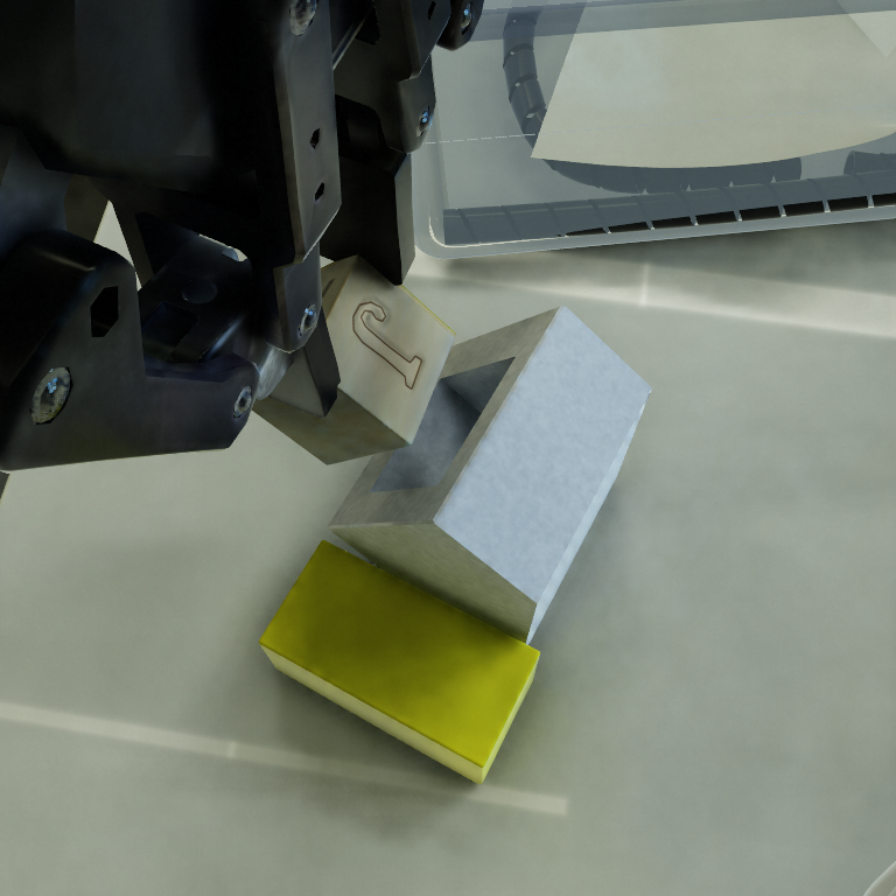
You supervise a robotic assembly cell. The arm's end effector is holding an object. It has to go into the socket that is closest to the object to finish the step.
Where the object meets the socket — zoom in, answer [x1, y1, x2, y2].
[270, 240, 600, 570]
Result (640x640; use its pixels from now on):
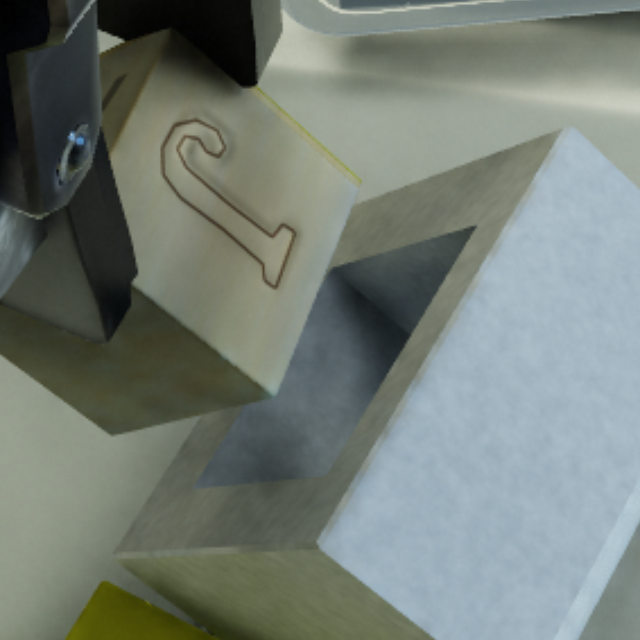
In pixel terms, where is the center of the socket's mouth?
(329, 361)
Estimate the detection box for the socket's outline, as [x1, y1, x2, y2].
[189, 221, 480, 491]
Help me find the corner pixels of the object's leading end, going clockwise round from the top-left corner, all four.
(201, 238), (365, 179), (276, 399), (110, 440)
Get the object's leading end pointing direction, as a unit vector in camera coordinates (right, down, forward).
[0.66, 0.56, 0.51]
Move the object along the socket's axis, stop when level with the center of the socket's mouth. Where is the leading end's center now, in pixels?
(320, 381)
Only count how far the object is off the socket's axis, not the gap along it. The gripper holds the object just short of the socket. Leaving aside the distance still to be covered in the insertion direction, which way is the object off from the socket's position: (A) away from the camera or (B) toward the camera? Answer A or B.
B
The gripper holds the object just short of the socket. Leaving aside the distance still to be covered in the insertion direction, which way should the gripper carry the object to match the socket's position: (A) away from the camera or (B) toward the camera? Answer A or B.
A
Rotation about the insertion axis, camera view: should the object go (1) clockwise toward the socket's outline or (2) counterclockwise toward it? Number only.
1
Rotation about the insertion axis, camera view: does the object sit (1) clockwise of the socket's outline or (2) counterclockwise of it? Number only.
2
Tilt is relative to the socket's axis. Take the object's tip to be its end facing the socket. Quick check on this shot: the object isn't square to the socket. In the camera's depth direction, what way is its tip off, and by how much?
Away from the camera, 10°
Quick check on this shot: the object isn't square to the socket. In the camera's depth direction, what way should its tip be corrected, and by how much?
Toward the camera, 10°
